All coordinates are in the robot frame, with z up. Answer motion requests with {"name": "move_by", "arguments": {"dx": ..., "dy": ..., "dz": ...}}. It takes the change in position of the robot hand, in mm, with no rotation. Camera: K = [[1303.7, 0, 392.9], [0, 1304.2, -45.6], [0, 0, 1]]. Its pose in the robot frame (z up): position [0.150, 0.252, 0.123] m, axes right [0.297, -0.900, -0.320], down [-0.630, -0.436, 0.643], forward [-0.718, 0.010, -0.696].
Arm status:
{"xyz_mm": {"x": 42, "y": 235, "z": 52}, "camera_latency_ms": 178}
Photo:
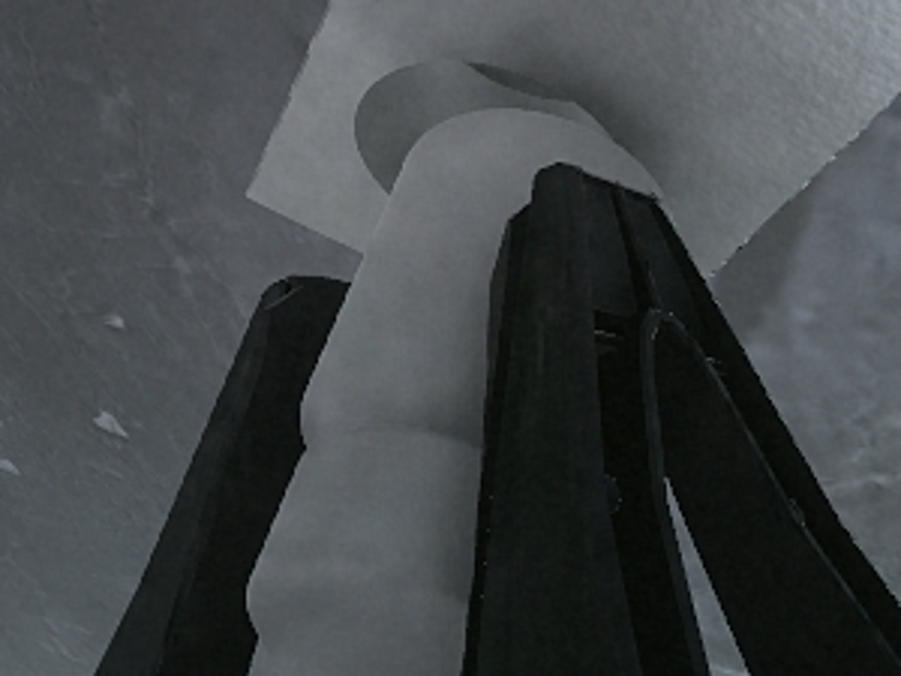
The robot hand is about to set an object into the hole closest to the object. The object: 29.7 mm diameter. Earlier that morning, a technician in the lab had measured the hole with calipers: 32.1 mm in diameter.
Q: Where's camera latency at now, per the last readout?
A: 178 ms
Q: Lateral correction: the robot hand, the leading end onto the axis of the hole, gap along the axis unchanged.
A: {"name": "move_by", "arguments": {"dx": -4, "dy": 6, "dz": 0}}
